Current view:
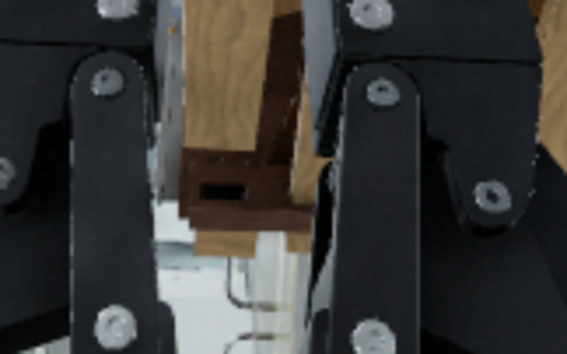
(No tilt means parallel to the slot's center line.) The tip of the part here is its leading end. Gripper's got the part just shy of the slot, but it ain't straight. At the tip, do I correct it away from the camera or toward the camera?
Toward

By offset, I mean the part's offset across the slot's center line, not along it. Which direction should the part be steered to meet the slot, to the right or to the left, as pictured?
It should be steered to the right.

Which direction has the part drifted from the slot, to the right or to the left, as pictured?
It has drifted to the left.

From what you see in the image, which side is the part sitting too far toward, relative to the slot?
The left

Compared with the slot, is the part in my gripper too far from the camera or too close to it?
It's too far from the camera.

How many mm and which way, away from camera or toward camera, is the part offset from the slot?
2.6 mm away from the camera.
